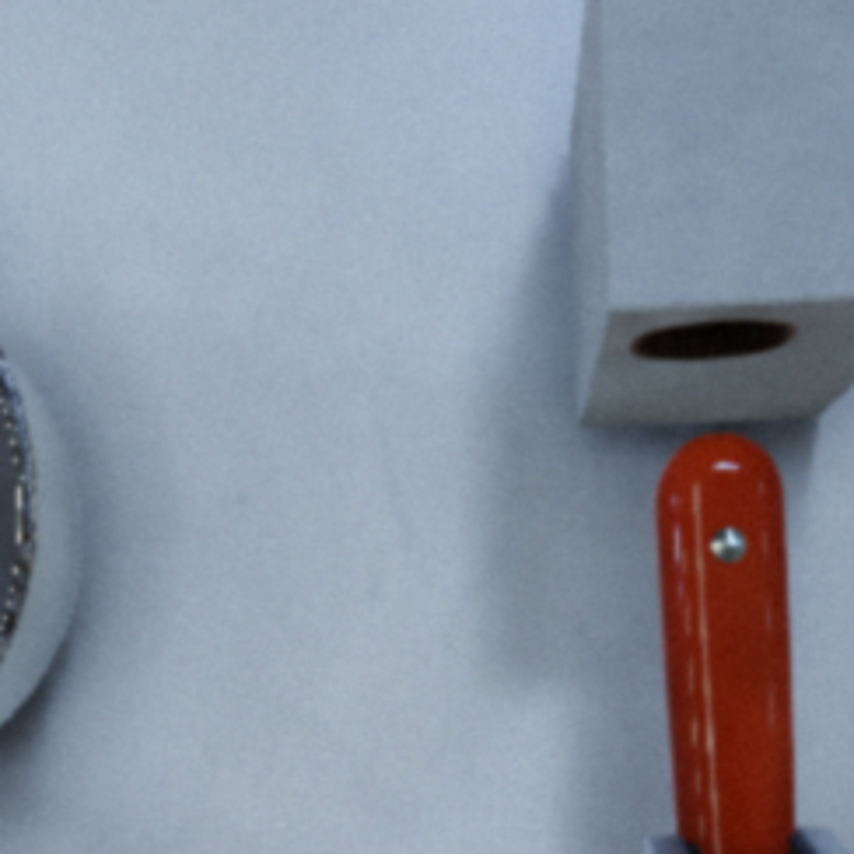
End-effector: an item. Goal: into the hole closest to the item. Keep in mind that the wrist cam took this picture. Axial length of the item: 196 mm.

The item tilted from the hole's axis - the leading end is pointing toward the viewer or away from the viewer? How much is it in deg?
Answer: 2° away
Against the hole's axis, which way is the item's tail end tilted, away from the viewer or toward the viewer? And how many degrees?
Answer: 2° toward
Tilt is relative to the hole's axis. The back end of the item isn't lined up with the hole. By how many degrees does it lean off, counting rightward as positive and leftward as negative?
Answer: +2°
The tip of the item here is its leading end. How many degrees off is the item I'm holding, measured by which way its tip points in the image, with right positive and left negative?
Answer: -2°
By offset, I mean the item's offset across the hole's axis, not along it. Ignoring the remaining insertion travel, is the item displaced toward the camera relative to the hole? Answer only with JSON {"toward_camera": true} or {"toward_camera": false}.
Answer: {"toward_camera": false}
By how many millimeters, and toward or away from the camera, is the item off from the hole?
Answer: 3.0 mm away from the camera.
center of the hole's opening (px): (712, 341)
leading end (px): (714, 434)
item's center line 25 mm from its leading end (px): (723, 611)
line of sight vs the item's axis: 75°
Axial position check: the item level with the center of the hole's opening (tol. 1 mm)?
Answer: no
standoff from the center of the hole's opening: 12.0 mm
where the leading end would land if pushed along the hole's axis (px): (712, 347)
